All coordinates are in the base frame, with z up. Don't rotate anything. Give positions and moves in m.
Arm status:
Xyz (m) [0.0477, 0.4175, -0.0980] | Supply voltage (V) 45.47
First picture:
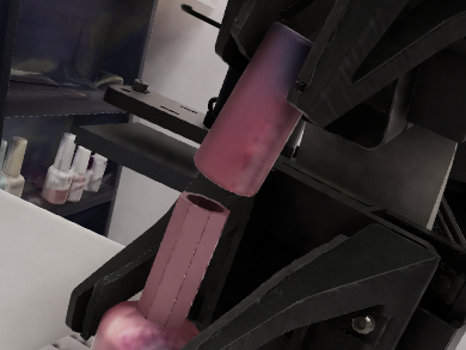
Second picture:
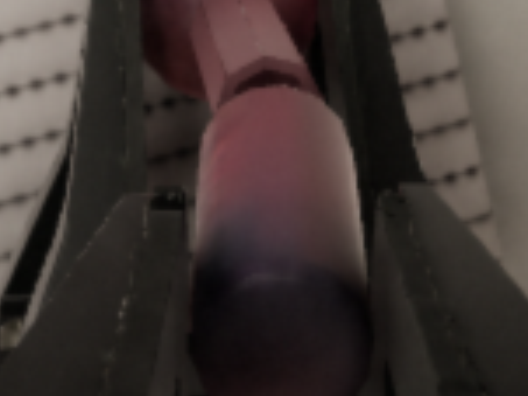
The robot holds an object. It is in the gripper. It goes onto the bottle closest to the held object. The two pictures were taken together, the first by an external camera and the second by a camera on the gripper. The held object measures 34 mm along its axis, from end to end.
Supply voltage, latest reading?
45.47 V
